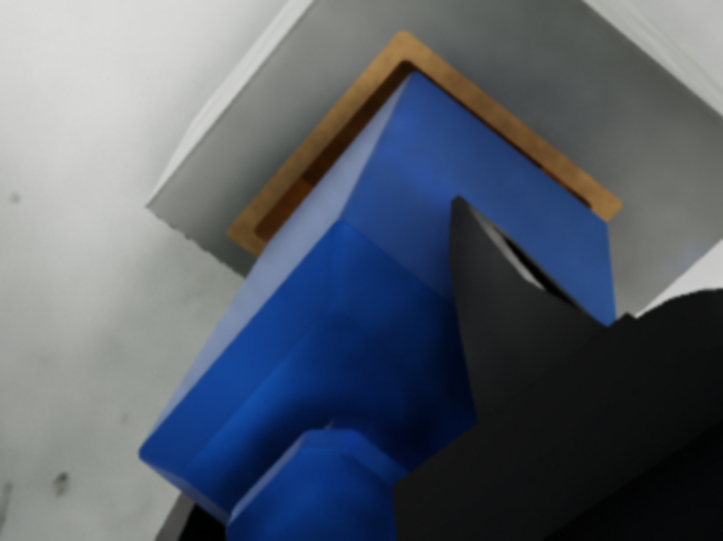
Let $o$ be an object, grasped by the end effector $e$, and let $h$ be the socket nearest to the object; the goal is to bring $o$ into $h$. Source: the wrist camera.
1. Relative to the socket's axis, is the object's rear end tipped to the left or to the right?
Left
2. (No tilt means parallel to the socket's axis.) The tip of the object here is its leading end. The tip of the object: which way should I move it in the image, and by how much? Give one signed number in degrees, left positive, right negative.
6°
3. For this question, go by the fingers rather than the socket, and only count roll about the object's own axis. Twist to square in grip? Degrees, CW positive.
+7°
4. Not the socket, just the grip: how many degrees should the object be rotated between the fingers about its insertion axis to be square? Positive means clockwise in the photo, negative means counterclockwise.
7°
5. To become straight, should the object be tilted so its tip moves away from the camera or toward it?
It should be tilted so its tip moves toward the camera.
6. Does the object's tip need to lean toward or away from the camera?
It needs to lean toward the camera.
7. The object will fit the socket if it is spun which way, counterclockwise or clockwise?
clockwise
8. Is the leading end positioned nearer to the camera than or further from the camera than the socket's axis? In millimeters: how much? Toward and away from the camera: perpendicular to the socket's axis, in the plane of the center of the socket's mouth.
0.4 mm further
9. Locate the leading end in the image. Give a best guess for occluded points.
(431, 235)
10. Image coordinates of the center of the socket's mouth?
(419, 219)
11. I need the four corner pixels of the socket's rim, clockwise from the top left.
(404, 56), (594, 206), (431, 363), (251, 231)
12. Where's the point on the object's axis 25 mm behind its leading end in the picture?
(414, 295)
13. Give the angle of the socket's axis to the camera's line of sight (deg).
27
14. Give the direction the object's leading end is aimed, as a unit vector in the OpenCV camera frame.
[0.20, -0.31, 0.93]
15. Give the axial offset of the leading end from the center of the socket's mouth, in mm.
5.5
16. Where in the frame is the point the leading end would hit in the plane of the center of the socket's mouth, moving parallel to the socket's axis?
(432, 221)
